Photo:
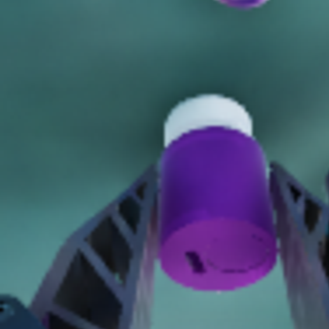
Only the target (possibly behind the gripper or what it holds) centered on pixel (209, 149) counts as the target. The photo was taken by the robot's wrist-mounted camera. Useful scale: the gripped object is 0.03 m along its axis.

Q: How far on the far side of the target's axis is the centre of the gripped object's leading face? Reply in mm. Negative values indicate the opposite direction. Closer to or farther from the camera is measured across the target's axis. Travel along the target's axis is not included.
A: +2.5

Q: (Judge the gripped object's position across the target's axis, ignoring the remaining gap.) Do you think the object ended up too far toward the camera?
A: No
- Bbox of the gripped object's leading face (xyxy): [159, 125, 264, 201]
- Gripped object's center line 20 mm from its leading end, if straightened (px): (216, 226)
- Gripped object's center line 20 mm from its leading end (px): (216, 224)
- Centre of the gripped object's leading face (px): (212, 165)
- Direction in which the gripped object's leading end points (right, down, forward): [-0.01, -0.74, 0.67]
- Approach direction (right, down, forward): [-0.01, -0.77, 0.64]
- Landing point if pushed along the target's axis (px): (211, 155)

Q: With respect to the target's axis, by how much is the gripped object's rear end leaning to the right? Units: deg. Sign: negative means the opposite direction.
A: 0
